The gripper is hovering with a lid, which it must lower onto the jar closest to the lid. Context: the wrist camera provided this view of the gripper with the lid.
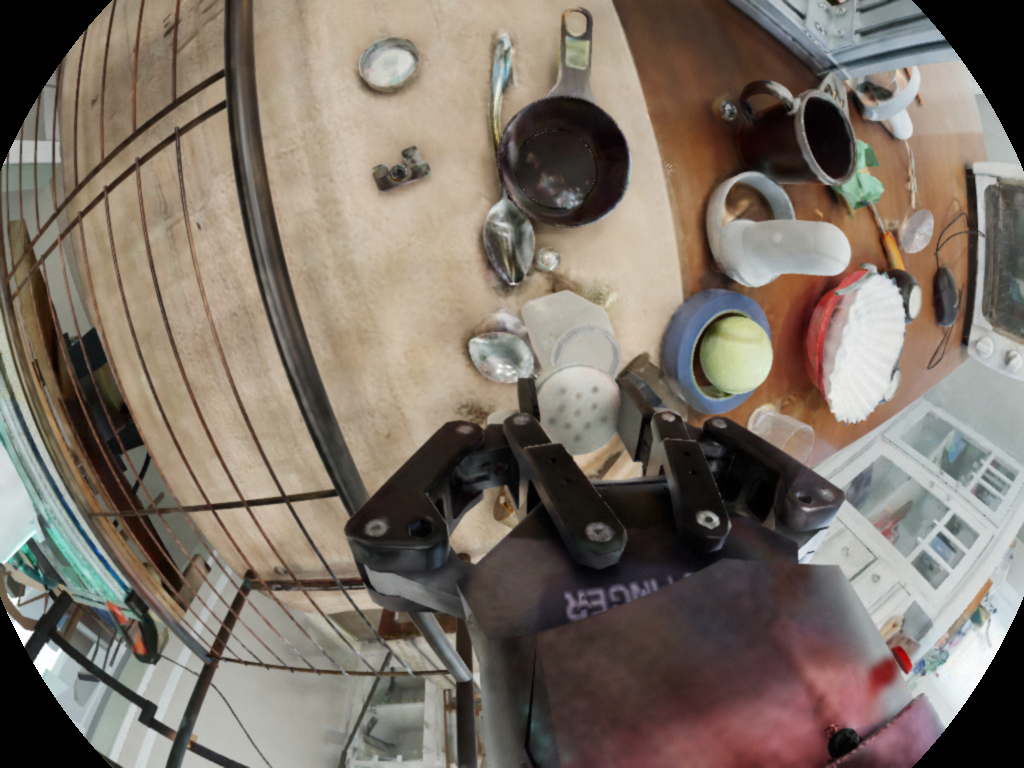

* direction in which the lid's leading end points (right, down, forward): [-0.04, -0.16, 0.99]
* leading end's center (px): (571, 403)
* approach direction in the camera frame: [-0.09, -0.36, 0.93]
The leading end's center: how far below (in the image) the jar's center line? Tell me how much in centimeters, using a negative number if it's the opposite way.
1.22
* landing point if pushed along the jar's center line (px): (560, 385)
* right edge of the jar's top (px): (622, 361)
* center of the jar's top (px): (590, 362)
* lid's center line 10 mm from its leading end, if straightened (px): (576, 413)
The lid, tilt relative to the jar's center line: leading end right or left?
right
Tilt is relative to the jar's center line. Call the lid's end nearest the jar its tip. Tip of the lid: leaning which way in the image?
Right
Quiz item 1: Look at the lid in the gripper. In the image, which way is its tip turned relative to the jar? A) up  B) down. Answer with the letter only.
B
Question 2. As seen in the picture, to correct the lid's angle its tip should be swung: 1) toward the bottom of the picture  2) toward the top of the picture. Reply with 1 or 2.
2
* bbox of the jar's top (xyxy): [557, 328, 621, 393]
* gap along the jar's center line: 2.37 cm
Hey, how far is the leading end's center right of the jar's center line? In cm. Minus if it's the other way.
-1.52
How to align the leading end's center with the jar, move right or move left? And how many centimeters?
1.52 cm right
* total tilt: 13 degrees
